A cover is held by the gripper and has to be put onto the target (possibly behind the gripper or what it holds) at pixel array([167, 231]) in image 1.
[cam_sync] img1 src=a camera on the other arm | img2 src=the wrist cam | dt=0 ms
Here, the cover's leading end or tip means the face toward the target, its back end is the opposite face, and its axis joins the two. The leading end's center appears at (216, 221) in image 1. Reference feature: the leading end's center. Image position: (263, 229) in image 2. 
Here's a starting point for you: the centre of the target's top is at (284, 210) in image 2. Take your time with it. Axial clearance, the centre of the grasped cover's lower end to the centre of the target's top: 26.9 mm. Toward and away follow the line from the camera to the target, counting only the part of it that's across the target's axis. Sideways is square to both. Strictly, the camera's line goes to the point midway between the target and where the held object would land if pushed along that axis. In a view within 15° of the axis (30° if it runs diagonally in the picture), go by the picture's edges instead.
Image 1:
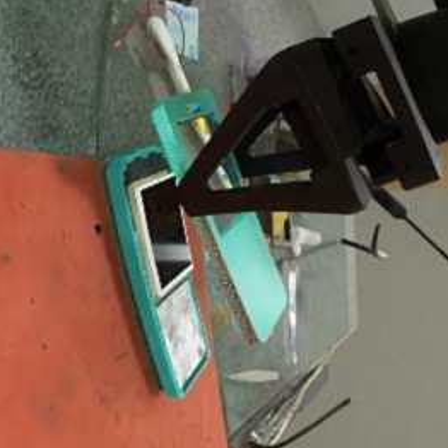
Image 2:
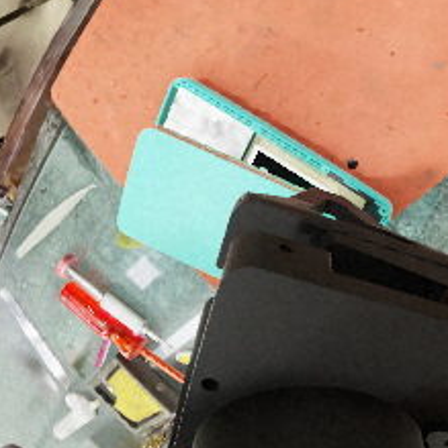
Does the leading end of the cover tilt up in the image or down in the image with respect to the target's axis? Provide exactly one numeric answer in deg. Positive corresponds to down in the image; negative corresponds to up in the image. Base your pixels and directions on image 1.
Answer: +10
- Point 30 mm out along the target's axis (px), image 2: (258, 233)
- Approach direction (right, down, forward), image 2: [0.28, -0.39, 0.88]
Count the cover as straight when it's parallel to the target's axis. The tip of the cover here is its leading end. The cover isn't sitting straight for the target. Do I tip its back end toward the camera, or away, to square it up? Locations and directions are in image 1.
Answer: Away
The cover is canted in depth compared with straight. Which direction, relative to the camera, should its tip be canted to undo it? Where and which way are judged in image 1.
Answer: Toward the camera
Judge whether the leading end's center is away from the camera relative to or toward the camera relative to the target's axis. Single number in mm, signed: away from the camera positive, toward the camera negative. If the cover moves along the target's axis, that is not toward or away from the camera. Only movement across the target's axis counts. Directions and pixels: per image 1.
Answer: -0.9
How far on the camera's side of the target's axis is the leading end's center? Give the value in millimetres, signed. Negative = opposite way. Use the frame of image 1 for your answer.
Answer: +0.9
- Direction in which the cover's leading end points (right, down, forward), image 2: [0.10, -0.46, 0.88]
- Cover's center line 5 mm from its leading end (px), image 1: (225, 218)
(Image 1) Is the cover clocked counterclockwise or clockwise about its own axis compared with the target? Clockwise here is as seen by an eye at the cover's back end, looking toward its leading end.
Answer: Counterclockwise
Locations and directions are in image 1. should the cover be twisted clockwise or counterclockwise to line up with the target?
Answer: clockwise
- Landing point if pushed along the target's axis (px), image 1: (167, 231)
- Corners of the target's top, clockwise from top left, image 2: (254, 144), (355, 207), (313, 273), (222, 213)
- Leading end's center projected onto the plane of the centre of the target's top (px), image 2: (285, 209)
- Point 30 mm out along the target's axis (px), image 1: (223, 220)
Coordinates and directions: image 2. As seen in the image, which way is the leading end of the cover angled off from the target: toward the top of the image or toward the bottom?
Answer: top
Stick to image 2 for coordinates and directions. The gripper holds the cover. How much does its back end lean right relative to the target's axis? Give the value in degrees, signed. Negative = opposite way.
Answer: +11
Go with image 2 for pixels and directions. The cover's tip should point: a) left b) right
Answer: b
